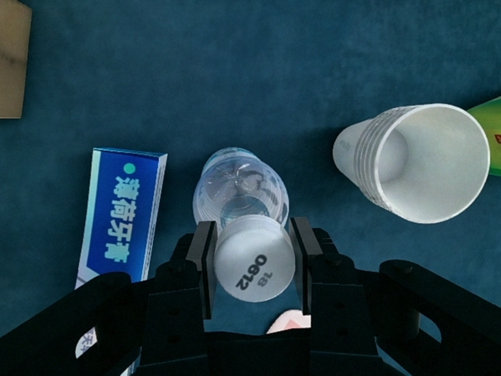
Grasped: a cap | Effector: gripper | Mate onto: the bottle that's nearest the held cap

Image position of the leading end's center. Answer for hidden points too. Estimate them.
(253, 248)
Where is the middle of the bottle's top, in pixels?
(247, 226)
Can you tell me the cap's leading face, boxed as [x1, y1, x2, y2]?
[216, 213, 291, 282]
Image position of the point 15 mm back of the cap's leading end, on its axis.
(254, 266)
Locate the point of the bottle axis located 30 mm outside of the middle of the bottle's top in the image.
(253, 247)
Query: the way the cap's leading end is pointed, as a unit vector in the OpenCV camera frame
[-0.01, -0.28, 0.96]
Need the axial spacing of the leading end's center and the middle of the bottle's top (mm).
30.8 mm
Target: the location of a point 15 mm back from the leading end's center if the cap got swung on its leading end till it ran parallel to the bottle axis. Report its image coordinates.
(257, 262)
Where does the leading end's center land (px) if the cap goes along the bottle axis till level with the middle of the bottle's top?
(247, 227)
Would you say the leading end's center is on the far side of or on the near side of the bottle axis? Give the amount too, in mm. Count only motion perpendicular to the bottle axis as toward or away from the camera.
far side, 0.3 mm
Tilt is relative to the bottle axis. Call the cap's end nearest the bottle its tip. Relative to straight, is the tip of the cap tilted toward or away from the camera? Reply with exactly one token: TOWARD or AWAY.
TOWARD
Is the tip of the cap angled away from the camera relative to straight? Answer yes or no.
no
